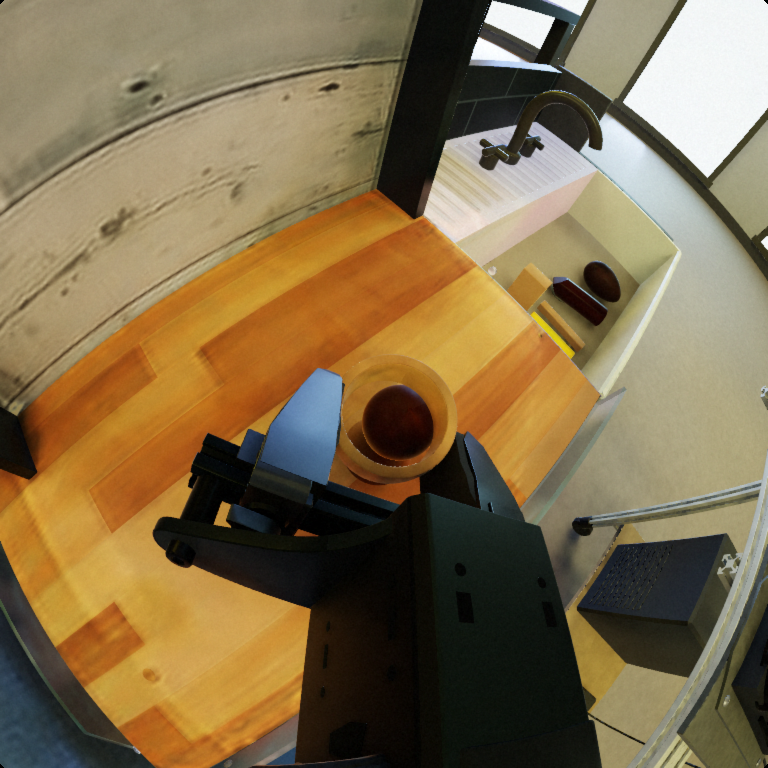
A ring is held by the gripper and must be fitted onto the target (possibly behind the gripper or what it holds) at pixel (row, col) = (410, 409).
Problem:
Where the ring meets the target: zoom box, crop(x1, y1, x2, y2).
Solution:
crop(320, 330, 490, 500)
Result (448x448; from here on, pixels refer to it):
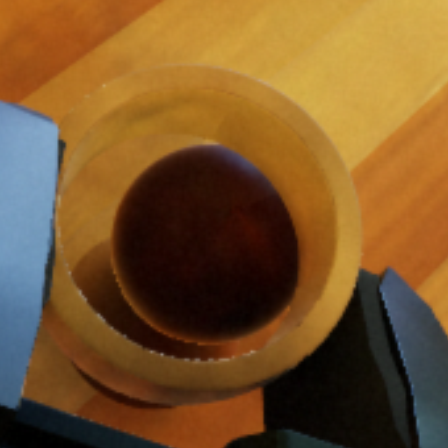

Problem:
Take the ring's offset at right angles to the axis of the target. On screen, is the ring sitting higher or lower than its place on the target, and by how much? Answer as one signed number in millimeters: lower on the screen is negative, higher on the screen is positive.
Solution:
-7.2 mm

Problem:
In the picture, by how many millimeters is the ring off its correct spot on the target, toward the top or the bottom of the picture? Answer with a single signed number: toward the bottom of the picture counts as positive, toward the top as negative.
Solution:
+7.2 mm

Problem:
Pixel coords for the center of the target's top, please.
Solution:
[236, 211]

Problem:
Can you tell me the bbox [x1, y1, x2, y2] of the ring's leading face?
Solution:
[22, 109, 323, 405]

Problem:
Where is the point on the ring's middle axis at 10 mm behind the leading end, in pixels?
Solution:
[192, 231]

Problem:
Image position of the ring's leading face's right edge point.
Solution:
[324, 258]

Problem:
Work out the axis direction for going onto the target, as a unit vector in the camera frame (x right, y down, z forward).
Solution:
[-0.18, 0.37, 0.91]

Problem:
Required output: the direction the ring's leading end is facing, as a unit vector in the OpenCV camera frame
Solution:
[-0.17, 0.36, 0.92]

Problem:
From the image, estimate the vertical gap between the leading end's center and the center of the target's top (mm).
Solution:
3.0
